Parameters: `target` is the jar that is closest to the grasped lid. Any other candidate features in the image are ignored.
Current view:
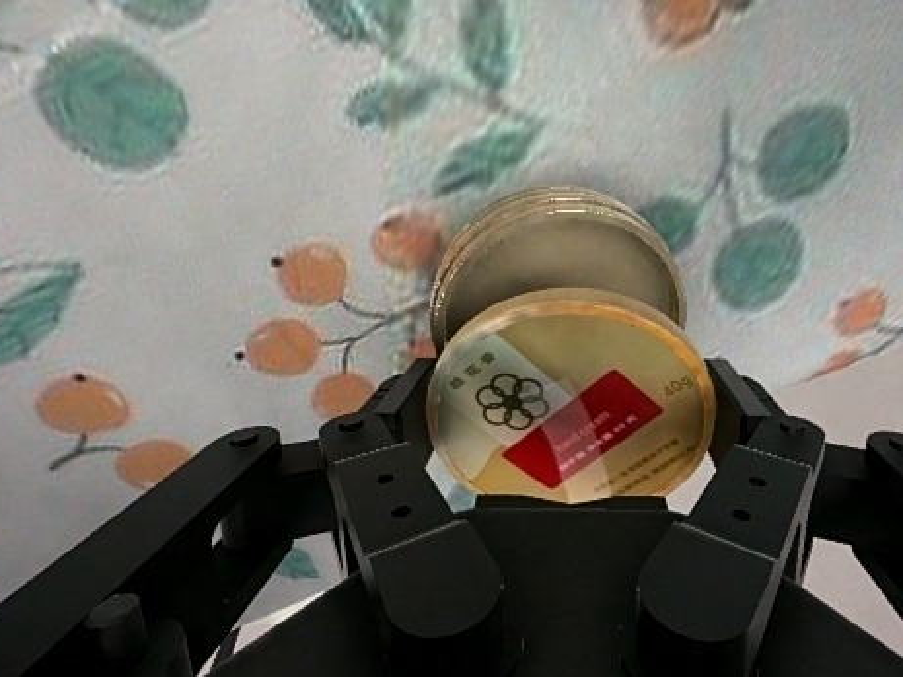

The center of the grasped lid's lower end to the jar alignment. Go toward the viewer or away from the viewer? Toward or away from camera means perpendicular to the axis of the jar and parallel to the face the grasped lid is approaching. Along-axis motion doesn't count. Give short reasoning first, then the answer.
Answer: Leading end at [570, 408], jar at [565, 332]
Gap along the axis ≈ 13.4 mm
Pushed straight on, it lands at [561, 378]
Its miss has a component of 41.9 px away from the viewer
Scale that way ≈ 2.86 px/mm
Offset = 41.9 / 2.86 = 14.7 mm
So: toward

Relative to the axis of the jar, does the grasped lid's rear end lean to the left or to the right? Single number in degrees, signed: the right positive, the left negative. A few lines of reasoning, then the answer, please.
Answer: Leading end at [570, 408]
10 mm back along its center line: [570, 436]
If it were straight, that would be at [578, 434]
The difference has a component of 7.8 px to the left
At about 3.99 px/mm, that's 7.8 / 3.99 = 2.0 mm
Its rear end leans asin(2.0 / 10) = 12° that way, so its leading end points to the right
So: -12
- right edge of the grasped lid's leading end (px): [710, 380]
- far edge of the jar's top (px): [595, 424]
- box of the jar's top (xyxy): [433, 209, 686, 432]
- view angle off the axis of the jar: 34 degrees
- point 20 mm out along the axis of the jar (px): [581, 375]
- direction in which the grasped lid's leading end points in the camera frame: [0.01, -0.47, 0.88]
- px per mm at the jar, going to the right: 3.6
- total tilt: 11 degrees
